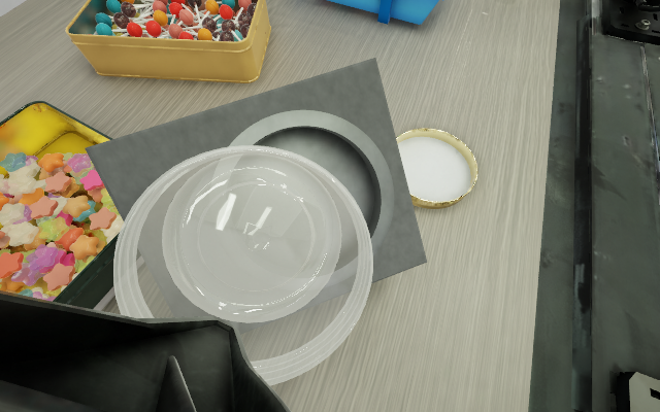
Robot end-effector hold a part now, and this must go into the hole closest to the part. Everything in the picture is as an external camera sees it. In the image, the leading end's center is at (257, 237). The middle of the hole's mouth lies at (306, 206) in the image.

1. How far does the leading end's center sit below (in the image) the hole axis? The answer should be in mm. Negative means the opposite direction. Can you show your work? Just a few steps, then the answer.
Leading end at (257, 237), hole at (306, 206)
Gap along the axis ≈ 9.7 mm
Pushed straight in, it lands at (258, 231)
Its miss has a component of 23.0 px toward the bottom of the picture
Scale that way ≈ 1.83 px/mm
Offset = 23.0 / 1.83 = 12.6 mm
Final answer: 12.6

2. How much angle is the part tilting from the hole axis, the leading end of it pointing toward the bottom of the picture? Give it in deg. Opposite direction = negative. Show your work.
Leading end at (257, 237)
50 mm back along its center line: (255, 273)
If it were straight, that would be at (247, 284)
The difference has a component of 10.3 px toward the top of the picture
At about 2.79 px/mm, that's 10.3 / 2.79 = 3.7 mm
Its back end leans asin(3.7 / 50) = 4° that way, so its leading end points toward the bottom of the picture
Final answer: 4

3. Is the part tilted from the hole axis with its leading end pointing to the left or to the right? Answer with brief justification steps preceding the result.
Leading end at (257, 237)
50 mm back along its center line: (255, 273)
If it were straight, that would be at (247, 284)
The difference has a component of 8.6 px to the right
At about 3.12 px/mm, that's 8.6 / 3.12 = 2.8 mm
Its back end leans asin(2.8 / 50) = 3° that way, so its leading end points to the left
Final answer: left

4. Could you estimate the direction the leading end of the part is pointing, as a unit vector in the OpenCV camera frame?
[-0.22, -0.14, 0.97]

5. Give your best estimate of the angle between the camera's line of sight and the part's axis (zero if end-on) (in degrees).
14°

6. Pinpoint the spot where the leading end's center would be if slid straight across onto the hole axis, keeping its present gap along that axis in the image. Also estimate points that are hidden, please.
(308, 210)
